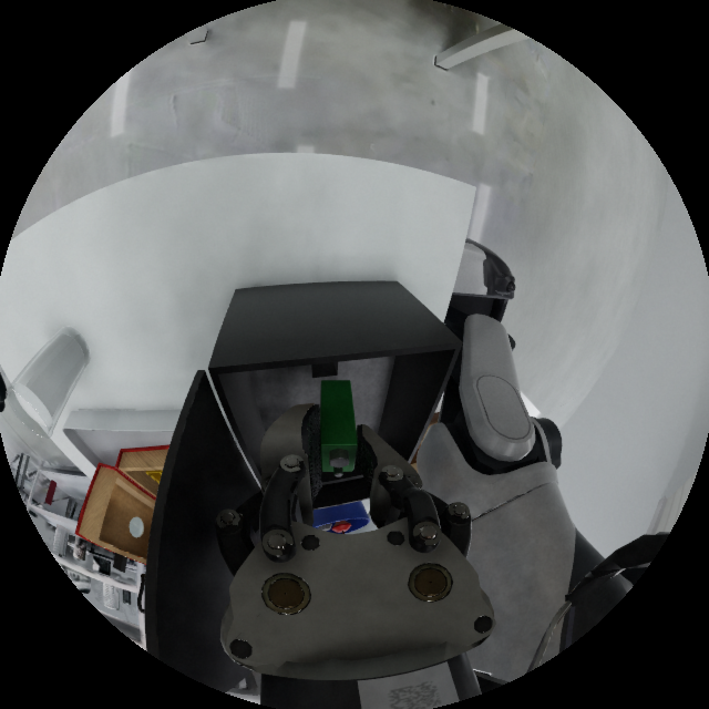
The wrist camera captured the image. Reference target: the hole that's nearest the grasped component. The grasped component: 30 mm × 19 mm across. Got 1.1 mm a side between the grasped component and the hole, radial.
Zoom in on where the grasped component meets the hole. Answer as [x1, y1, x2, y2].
[260, 330, 440, 510]
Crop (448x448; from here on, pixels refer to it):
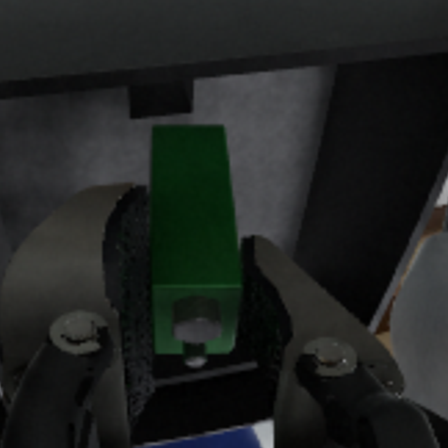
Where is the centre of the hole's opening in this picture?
(161,77)
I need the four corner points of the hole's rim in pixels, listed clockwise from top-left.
(125,37), (196,31), (193,112), (129,120)
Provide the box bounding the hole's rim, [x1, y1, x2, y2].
[125, 31, 196, 120]
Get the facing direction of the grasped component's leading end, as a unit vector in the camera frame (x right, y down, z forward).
[-0.09, -0.58, 0.81]
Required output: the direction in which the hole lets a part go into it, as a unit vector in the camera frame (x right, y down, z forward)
[-0.26, -0.59, 0.76]
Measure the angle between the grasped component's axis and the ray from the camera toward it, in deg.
45.2 deg
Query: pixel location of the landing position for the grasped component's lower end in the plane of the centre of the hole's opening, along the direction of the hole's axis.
(163,81)
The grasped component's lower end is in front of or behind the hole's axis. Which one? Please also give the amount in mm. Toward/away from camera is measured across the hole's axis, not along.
Behind, 1.9 mm
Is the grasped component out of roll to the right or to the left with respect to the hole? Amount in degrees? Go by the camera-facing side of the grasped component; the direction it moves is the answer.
Right, 0.3 deg
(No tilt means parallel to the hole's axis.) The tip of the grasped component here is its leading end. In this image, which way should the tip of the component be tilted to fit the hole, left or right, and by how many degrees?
Left, 9.7 degrees
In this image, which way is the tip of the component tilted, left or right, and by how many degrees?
Right, 9.7 degrees
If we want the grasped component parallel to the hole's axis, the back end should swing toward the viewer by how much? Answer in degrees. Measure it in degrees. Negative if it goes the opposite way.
-3.1
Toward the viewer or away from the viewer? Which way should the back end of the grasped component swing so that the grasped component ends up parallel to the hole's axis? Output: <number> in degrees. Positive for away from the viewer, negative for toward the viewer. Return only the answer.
3.1
